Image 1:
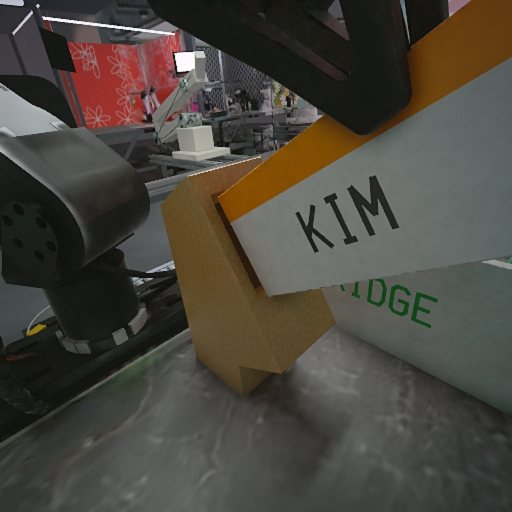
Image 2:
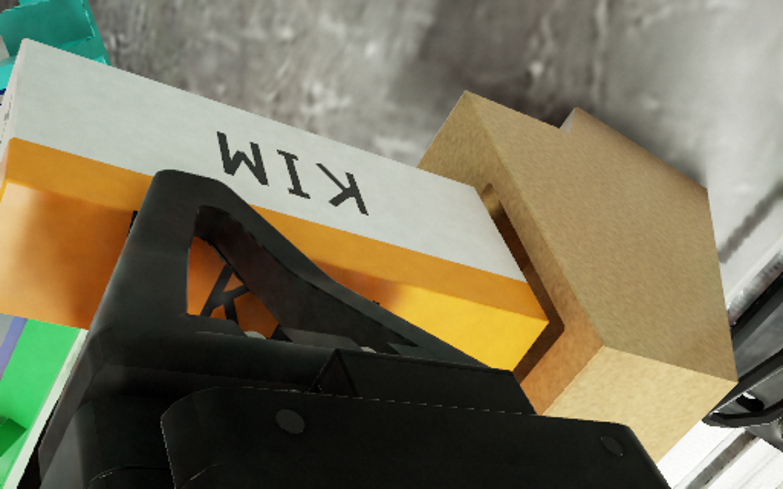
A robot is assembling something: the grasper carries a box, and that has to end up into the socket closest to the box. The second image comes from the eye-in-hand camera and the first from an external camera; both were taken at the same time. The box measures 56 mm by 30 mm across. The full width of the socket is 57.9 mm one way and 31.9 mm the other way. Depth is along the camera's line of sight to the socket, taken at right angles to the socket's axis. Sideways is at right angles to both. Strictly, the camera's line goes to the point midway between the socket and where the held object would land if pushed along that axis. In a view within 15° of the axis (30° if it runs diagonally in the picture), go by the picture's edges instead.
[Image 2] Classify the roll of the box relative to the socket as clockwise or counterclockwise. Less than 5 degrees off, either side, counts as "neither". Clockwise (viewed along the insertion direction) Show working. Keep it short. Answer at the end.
Across its leading end, its midline runs from [451, 333] to [510, 248]
Matched to the socket, that would run from [450, 331] to [511, 249]
So it's rolled about 2° counterclockwise
Final answer: neither

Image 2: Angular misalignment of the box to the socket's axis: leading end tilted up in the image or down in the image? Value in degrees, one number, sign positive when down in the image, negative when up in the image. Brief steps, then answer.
Leading end at [480, 291]
50 mm back along its center line: [307, 245]
If it were straight, that would be at [309, 243]
The difference has a component of 2.8 px down in the image
At about 4.27 px/mm, that's 2.8 / 4.27 = 0.7 mm
Its rear end leans asin(0.7 / 50) = 1° that way, so its leading end points up in the image
Final answer: -1

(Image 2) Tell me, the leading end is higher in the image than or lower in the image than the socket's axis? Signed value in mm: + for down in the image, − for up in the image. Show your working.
Leading end at [480, 291], socket at [490, 293]
Gap along the axis ≈ 1.9 mm
Pushed straight in, it lands at [485, 293]
Its miss has a component of 1.8 px down in the image
Scale that way ≈ 3.85 px/mm
Offset = 1.8 / 3.85 = 0.5 mm
Final answer: 0.5

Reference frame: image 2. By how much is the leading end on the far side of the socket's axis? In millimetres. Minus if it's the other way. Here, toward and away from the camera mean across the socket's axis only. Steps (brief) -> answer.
Image 2: leading end at [480, 291], socket at [490, 293]
Image 1: leading end at [262, 237], socket at [257, 237]
Let g be the gap along the axis, d the offset away from image 2's camera, and s the offset downward in image 2
s ≈ 0.5 mm
In image 2 it looks 2.6 mm out along the axis: 0.82 g + 0.57 d = 2.6
In image 1 it looks 1.2 mm across the axis (down is positive): 0.81 d - 0.58 s = 1.2
Solving: g = 1.9 mm, d = 1.8 mm
Final answer: 1.8
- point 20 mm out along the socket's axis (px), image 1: [281, 226]
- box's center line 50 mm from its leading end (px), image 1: [335, 205]
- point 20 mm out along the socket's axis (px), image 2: [426, 274]
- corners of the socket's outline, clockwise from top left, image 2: [489, 180], [566, 328], [491, 418], [430, 264]
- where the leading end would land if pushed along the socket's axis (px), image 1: [260, 238]
